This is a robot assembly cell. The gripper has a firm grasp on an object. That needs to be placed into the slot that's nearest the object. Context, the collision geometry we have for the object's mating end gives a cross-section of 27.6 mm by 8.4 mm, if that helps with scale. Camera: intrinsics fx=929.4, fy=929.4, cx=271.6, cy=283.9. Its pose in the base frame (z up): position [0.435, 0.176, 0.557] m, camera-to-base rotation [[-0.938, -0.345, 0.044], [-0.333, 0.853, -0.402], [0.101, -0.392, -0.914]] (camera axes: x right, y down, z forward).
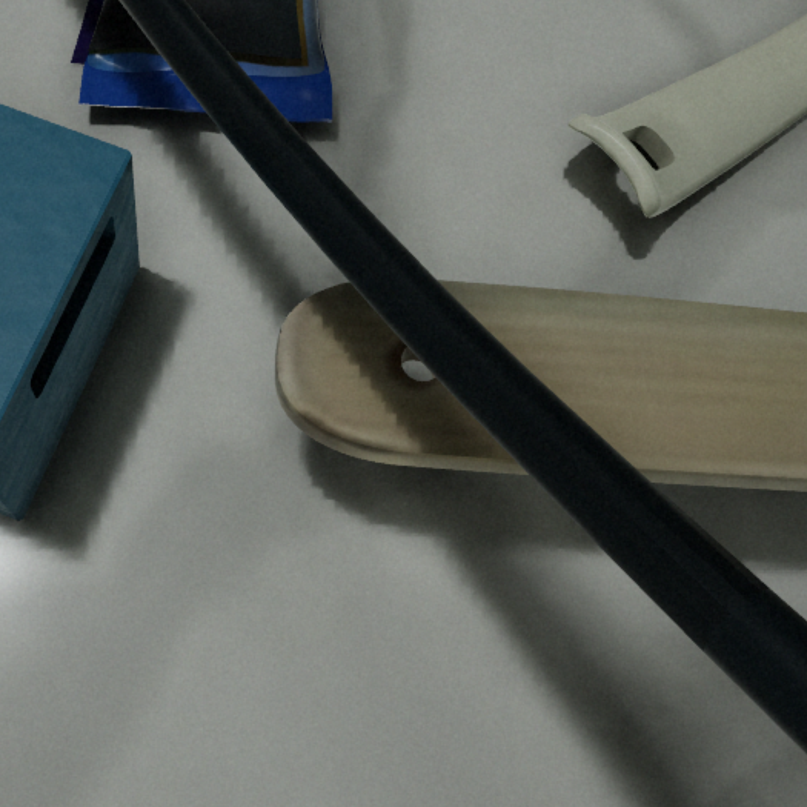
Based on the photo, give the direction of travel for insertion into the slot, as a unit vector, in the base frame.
[1.00, 0.00, 0.00]
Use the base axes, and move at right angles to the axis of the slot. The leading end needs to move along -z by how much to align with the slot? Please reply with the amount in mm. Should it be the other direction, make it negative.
-1
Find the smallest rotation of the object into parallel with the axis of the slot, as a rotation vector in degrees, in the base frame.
[0, -6, -14]
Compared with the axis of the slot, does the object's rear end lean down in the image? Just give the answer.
No
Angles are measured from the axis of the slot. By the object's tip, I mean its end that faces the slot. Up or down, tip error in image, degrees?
Down 15°
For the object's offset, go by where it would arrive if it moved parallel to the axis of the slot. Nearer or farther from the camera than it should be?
farther
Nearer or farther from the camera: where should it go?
nearer
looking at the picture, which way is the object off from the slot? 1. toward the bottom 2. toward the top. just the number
2
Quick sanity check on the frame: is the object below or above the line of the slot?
Above
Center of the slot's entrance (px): (75, 305)
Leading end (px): (275, 358)
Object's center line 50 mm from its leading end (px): (613, 390)
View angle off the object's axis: 89°
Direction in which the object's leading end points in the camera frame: [-1.00, -0.09, 0.03]
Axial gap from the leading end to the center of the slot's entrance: 30 mm
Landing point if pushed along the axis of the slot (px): (85, 287)
